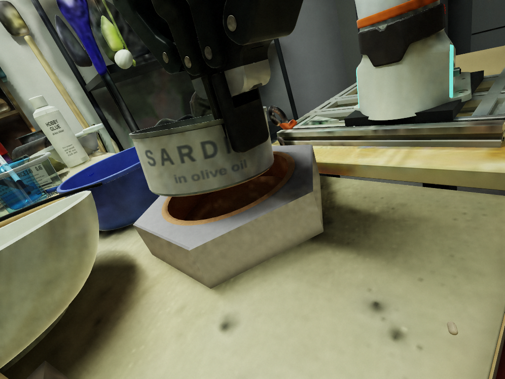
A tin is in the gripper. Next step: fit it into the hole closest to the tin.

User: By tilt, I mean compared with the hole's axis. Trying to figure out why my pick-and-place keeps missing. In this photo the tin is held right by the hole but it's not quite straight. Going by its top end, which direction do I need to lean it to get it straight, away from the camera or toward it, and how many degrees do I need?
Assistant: Toward the camera, 5°

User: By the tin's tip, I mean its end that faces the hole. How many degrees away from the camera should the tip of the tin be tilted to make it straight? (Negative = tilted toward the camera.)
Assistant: 5°

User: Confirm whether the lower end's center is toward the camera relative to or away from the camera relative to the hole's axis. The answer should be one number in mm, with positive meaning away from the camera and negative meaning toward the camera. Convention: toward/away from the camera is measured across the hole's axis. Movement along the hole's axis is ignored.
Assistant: 4.2
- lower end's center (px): (213, 172)
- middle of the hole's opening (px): (227, 181)
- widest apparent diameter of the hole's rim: 129 px
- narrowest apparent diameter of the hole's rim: 49 px
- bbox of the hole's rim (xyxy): [167, 153, 288, 220]
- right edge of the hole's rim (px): (284, 157)
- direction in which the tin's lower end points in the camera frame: [0.18, 0.93, 0.33]
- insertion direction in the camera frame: [0.32, 0.85, 0.43]
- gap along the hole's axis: 7.8 mm
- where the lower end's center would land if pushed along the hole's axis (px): (217, 183)
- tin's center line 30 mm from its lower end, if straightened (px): (194, 129)
